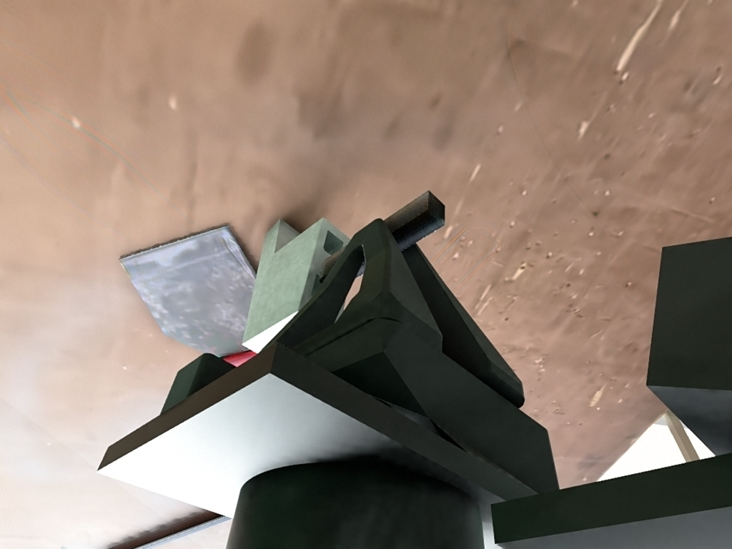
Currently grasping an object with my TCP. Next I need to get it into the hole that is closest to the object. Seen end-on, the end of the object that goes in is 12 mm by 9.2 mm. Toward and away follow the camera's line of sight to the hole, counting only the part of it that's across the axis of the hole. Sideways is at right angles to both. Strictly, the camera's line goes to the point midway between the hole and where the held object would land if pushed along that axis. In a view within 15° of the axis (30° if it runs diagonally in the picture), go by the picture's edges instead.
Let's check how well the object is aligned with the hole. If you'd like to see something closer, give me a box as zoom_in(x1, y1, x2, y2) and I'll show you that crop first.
zoom_in(270, 240, 370, 340)
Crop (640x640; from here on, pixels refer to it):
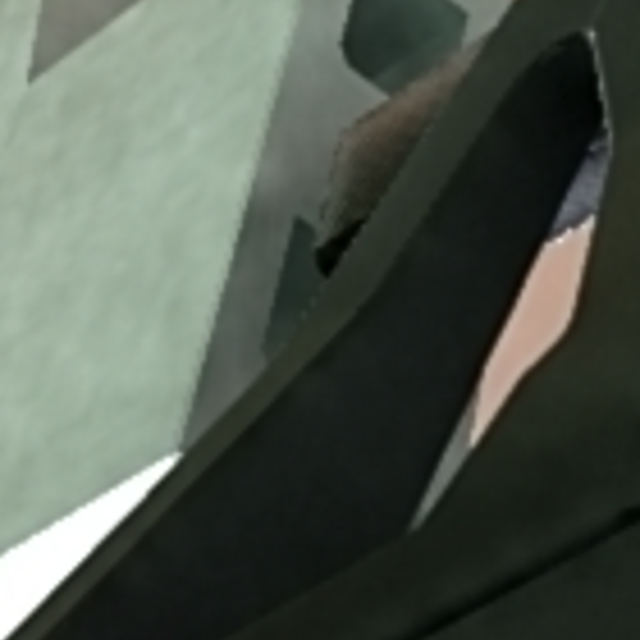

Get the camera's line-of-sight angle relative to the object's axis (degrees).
50

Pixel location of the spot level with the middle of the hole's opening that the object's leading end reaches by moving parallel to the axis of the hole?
x=338, y=258

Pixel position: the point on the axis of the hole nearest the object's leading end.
x=375, y=303

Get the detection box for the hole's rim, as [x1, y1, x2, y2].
[257, 214, 407, 444]

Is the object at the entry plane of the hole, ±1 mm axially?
no

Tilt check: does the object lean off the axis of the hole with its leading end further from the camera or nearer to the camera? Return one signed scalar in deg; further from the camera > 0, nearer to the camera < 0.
1

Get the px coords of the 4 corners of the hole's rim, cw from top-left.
x=295, y=214, x=407, y=294, x=374, y=444, x=257, y=363

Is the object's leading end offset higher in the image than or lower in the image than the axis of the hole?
higher

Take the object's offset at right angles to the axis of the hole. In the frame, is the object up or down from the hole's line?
It's up from the line in the frame.

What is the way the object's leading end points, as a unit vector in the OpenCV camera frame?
[-0.70, 0.40, 0.59]

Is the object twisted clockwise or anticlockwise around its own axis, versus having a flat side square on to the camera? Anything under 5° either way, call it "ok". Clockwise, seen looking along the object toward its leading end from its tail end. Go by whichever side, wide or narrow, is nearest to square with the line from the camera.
anticlockwise

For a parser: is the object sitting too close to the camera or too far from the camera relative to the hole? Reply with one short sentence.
It is too far from the camera.

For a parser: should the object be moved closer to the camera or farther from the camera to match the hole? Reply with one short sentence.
It should be moved closer to the camera.

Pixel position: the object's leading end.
x=377, y=233

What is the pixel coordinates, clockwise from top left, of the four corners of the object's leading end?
x=340, y=130, x=442, y=204, x=414, y=338, x=308, y=264

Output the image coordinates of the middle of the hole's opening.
x=334, y=327

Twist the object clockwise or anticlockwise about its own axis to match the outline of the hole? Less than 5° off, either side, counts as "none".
none
